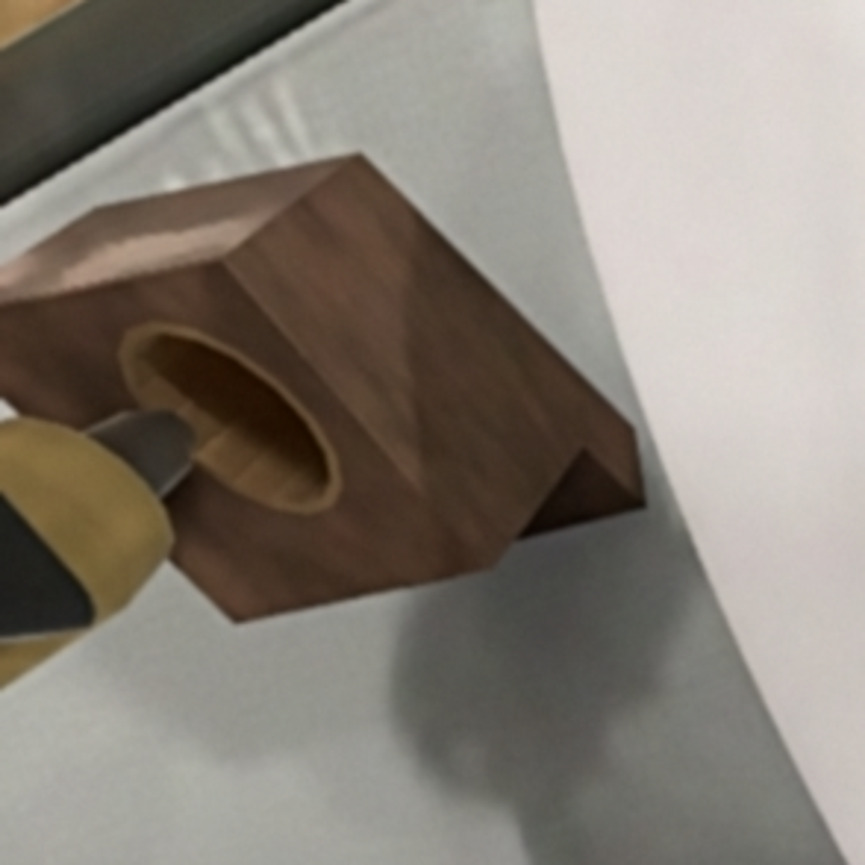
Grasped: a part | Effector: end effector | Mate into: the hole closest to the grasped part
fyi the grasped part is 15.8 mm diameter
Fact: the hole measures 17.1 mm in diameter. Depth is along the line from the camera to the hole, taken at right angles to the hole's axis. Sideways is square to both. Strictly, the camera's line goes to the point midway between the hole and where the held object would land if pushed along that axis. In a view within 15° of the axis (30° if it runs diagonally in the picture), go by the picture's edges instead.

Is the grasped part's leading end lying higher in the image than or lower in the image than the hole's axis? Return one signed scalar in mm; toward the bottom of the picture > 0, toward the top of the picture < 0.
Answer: -2
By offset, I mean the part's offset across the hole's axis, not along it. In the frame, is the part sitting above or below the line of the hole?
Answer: Above
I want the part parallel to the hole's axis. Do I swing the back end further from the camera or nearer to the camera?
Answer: nearer
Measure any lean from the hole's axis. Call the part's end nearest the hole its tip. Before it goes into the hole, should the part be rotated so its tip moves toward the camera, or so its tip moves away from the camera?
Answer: It should be rotated so its tip moves away from the camera.
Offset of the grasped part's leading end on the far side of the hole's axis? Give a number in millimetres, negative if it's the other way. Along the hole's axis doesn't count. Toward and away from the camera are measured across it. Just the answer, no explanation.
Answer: +3
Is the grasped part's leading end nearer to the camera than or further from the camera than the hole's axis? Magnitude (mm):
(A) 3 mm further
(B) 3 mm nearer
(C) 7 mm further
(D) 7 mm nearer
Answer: A
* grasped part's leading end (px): [178, 426]
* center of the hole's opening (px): [234, 422]
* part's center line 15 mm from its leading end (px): [111, 473]
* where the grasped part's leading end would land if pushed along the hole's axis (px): [196, 410]
